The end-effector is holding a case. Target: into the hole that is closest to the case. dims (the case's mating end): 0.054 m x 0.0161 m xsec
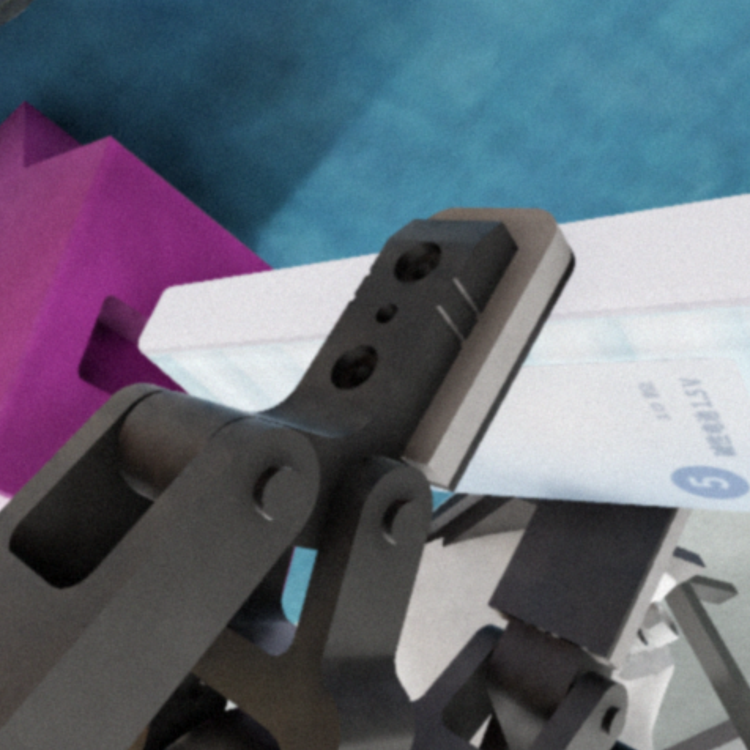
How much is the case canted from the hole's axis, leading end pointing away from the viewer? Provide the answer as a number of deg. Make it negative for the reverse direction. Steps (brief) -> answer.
Leading end at [229, 390]
50 mm back along its center line: [432, 386]
If it were straight, that would be at [430, 386]
The difference has a component of 2.0 px away from the viewer
At about 3.1 px/mm, that's 2.0 / 3.1 = 0.6 mm
Its tail end leans asin(0.6 / 50) = 1° that way, so its leading end points toward the viewer
So: -1
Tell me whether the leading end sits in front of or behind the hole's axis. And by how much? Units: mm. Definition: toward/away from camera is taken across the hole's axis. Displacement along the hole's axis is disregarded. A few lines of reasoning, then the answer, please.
Leading end at [229, 390], hole at [186, 389]
Gap along the axis ≈ 18.4 mm
Pushed straight in, it lands at [173, 391]
Its miss has a component of 12.3 px toward the viewer
Scale that way ≈ 3.27 px/mm
Offset = 12.3 / 3.27 = 3.8 mm
So: in front, 3.8 mm
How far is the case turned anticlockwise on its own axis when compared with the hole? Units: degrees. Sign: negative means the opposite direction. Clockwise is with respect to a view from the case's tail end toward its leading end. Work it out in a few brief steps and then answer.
Across its leading end, its midline runs from [216, 420] to [242, 361]
Matched to the hole, that would run from [219, 423] to [239, 358]
So it's rolled about 9° clockwise
So: -9
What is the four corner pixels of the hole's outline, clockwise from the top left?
[107, 291], [274, 400], [253, 473], [75, 375]
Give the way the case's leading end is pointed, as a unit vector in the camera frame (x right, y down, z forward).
[-0.73, 0.03, 0.68]
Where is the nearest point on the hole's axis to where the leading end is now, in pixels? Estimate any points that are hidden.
[241, 388]
